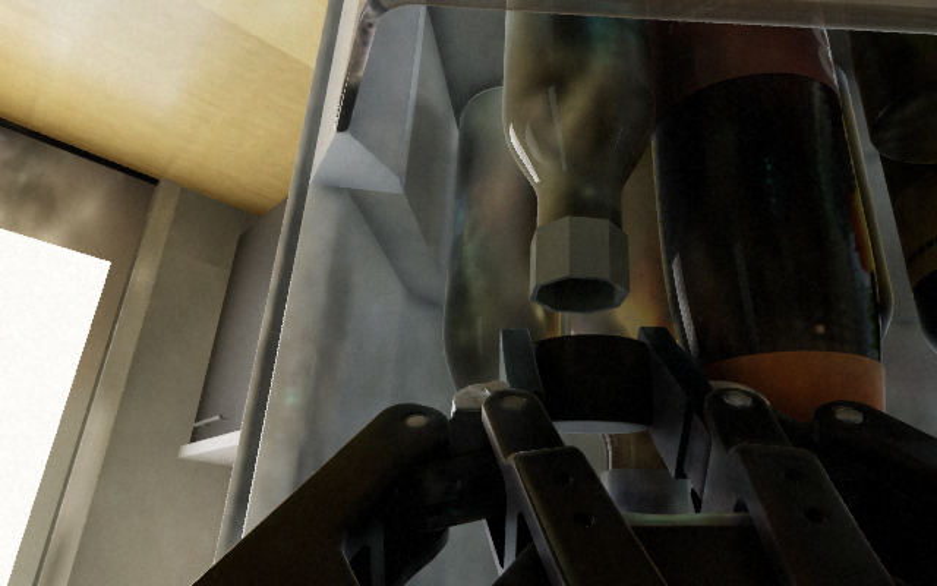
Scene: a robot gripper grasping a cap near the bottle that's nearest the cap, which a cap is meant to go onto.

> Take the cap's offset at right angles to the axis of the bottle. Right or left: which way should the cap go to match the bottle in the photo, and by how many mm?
Left, 2.3 mm

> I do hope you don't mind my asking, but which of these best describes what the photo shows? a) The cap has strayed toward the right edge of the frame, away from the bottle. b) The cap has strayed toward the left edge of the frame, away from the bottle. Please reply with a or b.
a

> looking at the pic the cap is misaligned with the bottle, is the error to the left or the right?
to the right

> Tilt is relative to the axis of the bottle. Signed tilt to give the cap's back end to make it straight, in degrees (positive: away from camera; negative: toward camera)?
-5.5°

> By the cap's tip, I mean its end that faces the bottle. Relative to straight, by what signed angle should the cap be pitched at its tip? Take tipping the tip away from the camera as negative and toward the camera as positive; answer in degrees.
-5.5°

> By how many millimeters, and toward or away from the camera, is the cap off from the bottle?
4.4 mm away from the camera.

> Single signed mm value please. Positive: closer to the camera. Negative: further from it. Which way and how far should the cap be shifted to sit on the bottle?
4.4

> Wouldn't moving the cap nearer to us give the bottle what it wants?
Yes
